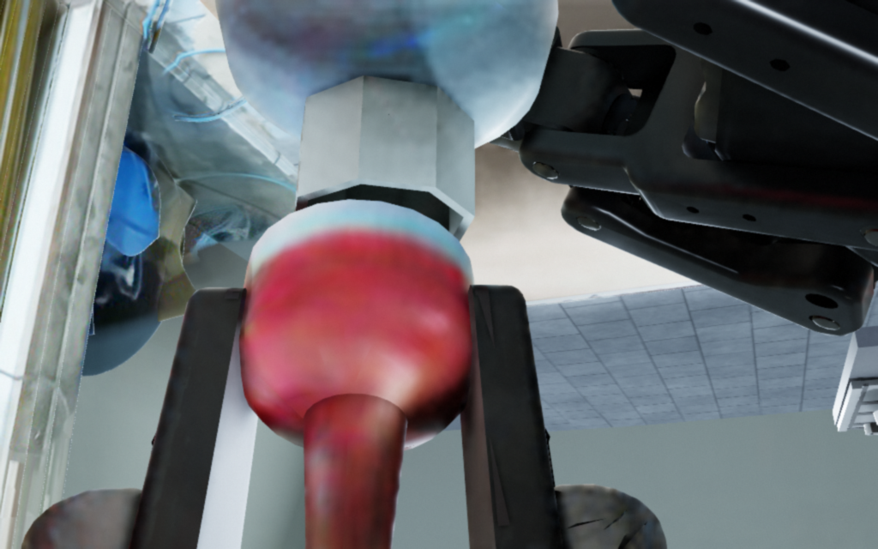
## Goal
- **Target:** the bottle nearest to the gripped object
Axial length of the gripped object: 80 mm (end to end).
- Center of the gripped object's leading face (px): [361, 282]
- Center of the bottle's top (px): [381, 223]

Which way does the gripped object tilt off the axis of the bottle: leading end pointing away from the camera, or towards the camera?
Away

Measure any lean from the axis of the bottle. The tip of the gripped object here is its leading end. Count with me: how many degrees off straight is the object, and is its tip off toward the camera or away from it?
23 degrees, away from the camera.
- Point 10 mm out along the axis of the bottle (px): [379, 291]
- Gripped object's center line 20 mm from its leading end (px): [356, 401]
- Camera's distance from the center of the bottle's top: 11.5 cm

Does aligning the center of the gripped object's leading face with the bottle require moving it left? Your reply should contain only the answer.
No
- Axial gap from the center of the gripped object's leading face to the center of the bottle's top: 0.0078 m
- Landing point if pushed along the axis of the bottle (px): [364, 231]

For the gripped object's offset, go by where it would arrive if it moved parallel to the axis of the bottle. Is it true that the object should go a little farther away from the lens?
No
